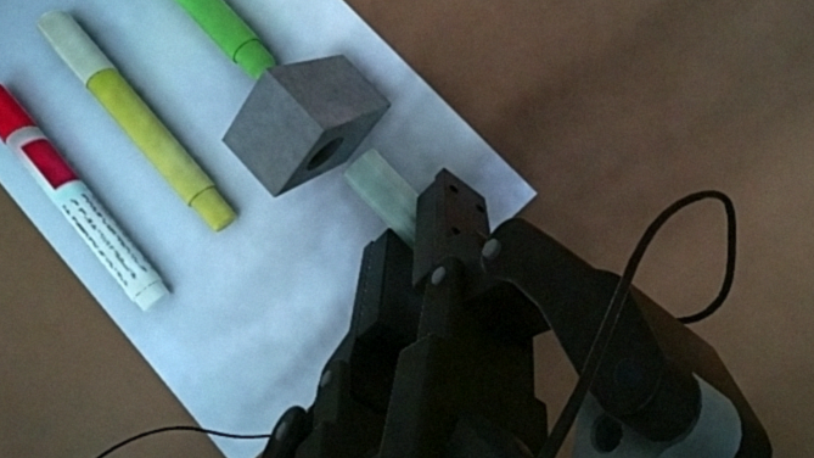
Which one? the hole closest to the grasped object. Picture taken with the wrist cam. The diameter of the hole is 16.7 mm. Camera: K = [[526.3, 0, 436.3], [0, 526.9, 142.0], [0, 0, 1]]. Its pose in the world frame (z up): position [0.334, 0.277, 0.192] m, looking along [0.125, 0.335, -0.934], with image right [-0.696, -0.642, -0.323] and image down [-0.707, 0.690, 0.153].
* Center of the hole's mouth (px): (325, 153)
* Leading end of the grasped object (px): (358, 163)
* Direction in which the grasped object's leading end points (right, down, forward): [-0.70, -0.71, 0.09]
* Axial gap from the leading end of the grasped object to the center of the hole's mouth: 8.5 mm
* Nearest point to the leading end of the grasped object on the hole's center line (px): (341, 171)
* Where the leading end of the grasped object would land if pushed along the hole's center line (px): (342, 146)
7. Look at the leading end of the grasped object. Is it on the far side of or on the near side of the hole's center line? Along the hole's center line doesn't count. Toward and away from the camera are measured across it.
Far side
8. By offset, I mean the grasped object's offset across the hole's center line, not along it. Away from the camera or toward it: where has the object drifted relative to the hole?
Away from it
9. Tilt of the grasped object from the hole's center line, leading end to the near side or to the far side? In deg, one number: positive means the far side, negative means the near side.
-2
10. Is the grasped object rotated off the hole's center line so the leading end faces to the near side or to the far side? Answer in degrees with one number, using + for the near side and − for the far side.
2
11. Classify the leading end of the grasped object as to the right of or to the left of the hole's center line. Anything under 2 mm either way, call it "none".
Right
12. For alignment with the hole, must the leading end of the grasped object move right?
No
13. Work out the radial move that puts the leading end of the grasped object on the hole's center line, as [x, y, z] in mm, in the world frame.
[0.0, 1.0, 11.3]
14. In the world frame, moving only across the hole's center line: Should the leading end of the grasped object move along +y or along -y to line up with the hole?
+y
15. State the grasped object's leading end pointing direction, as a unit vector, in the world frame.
[1.00, -0.01, 0.03]
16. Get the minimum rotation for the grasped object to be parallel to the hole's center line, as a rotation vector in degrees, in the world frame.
[0, 2, 1]
